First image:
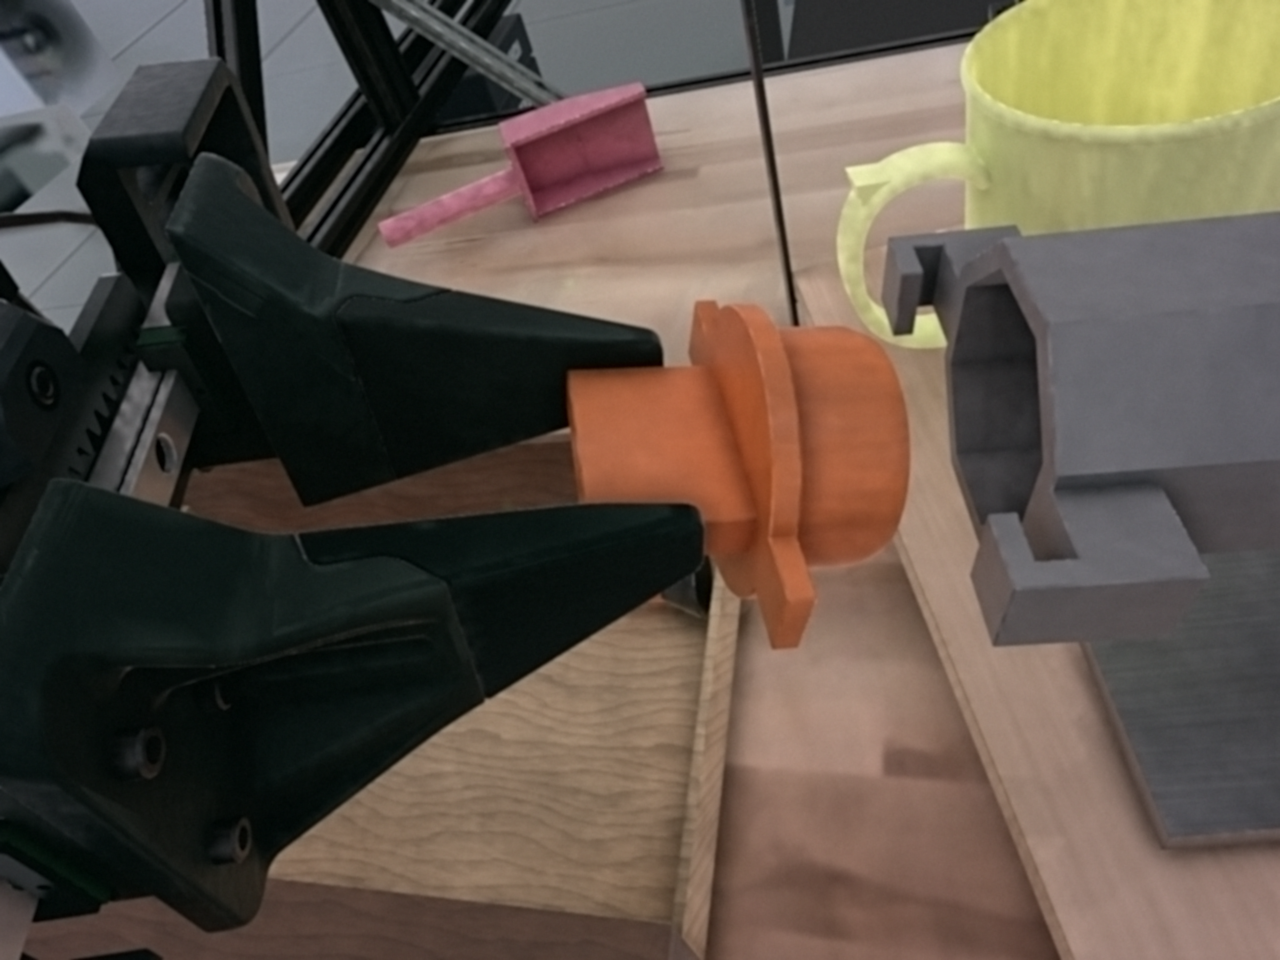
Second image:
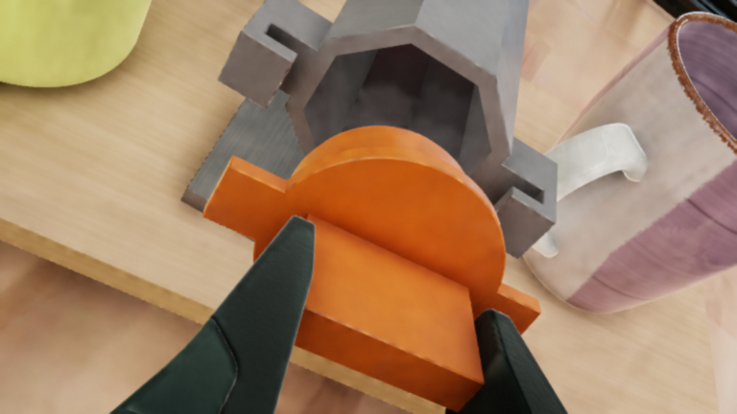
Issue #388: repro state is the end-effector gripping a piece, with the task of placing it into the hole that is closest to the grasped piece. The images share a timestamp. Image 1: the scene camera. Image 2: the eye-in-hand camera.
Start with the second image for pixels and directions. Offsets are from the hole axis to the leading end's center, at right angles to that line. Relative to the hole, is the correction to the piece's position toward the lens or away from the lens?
Toward the lens
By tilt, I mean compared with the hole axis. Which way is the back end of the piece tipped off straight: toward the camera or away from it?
The back end is tipped toward the camera.
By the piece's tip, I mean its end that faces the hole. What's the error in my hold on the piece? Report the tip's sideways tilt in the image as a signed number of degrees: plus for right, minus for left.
-10°
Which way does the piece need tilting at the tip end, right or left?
Right
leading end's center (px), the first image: (860, 445)
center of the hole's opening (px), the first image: (990, 406)
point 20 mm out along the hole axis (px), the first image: (861, 416)
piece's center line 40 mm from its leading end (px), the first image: (615, 458)
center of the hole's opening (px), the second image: (396, 130)
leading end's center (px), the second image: (378, 202)
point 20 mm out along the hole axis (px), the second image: (378, 182)
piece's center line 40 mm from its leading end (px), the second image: (380, 334)
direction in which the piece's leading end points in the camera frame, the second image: [0.00, -0.55, 0.84]
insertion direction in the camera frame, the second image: [0.21, -0.60, 0.77]
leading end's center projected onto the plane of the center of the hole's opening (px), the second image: (396, 148)
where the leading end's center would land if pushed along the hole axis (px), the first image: (989, 435)
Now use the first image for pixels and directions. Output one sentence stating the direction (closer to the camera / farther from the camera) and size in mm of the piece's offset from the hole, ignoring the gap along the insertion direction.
The piece is 1.3 mm farther from the camera.
